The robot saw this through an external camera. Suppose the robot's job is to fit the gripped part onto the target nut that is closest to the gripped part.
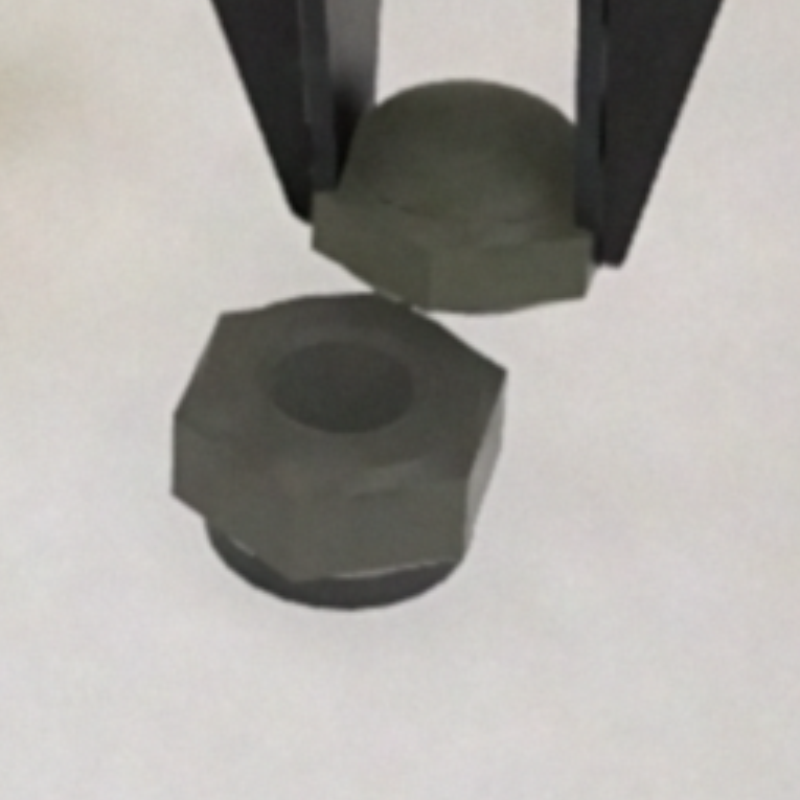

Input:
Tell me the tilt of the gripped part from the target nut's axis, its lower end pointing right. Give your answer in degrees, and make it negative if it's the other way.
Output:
0
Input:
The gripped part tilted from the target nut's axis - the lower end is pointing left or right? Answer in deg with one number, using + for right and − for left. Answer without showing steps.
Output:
0
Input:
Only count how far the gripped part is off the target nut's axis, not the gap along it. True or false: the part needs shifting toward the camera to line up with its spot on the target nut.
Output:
True
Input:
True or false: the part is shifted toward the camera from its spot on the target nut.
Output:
False
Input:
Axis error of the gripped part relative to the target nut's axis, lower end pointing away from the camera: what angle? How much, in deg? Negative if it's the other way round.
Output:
-7
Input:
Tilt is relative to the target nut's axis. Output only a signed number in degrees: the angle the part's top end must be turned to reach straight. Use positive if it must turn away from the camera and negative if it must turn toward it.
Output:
-7
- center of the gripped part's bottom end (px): (463, 250)
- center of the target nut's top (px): (343, 377)
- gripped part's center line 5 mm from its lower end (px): (470, 157)
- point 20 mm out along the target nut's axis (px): (364, 19)
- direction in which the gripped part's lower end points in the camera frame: [-0.01, 0.89, 0.45]
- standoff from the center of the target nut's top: 3.0 mm
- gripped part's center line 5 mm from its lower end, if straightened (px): (469, 164)
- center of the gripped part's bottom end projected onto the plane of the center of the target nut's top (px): (459, 300)
